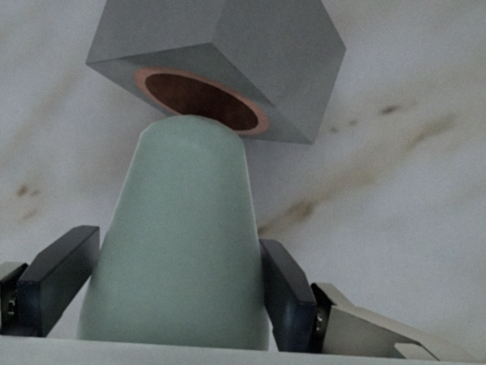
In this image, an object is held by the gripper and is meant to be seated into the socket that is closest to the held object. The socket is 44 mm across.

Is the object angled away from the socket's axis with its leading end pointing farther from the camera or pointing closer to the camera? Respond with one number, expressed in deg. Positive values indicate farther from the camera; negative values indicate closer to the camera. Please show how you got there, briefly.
If it were straight, the object would be seen about 74° from end-on
It's seen about 87° from end-on
Its back end leans 87 - 74 = 13° farther from the camera, so its leading end points closer to the camera
=> -13

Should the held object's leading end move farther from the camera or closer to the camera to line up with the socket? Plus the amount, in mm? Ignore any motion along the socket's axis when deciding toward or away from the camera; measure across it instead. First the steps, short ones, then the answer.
Leading end at (195, 115), socket at (201, 105)
Gap along the axis ≈ 8.2 mm
Pushed straight in, it lands at (204, 92)
Its miss has a component of 13.5 px closer to the camera
Scale that way ≈ 0.96 px/mm
Offset = 13.5 / 0.96 = 14.1 mm
=> 14.1 mm farther

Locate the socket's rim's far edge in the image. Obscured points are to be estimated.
(196, 121)

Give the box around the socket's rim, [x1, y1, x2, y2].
[144, 73, 258, 130]

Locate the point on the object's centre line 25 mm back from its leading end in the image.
(188, 190)

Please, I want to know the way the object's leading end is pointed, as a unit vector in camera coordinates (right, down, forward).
[0.11, -0.96, -0.25]

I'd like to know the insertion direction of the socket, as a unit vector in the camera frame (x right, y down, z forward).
[0.32, -0.95, 0.01]
